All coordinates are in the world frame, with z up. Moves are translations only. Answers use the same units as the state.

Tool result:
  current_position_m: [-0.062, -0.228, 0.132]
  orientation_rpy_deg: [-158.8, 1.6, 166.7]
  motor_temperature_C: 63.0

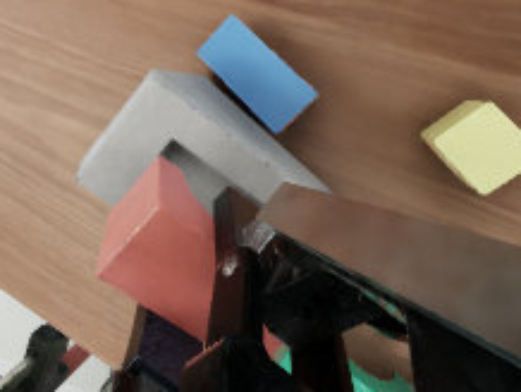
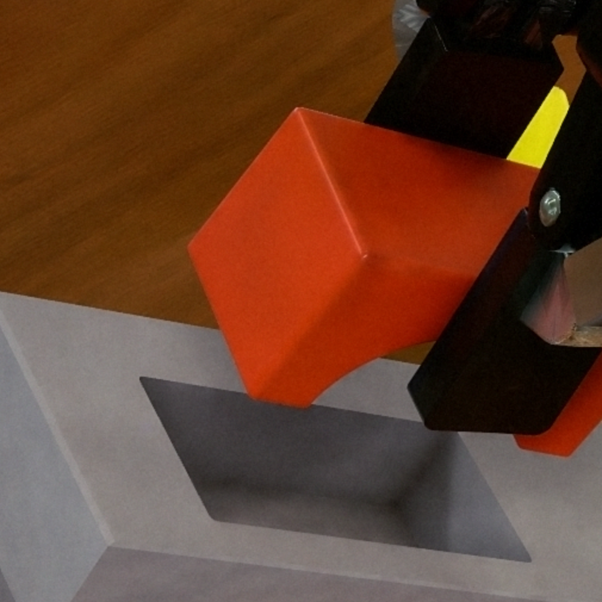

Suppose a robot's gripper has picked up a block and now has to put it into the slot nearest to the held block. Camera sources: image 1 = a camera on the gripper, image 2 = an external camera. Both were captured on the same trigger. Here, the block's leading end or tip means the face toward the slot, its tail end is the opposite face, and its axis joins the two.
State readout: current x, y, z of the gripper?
[-0.062, -0.228, 0.132]

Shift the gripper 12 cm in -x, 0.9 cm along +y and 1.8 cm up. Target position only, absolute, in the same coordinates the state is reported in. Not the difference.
[-0.182, -0.219, 0.150]
